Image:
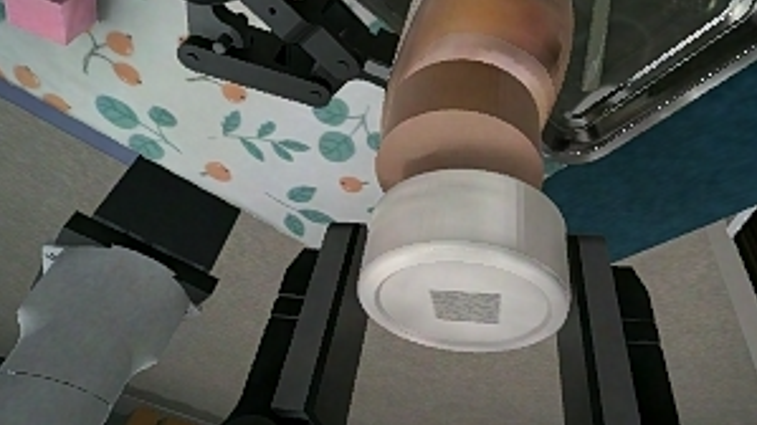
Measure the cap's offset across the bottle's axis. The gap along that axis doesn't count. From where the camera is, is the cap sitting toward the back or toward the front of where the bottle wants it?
back
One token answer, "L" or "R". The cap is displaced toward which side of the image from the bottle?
R
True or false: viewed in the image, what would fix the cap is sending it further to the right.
False
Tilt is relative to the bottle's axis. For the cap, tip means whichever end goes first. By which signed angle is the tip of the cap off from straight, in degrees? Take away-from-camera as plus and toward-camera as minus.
-2°
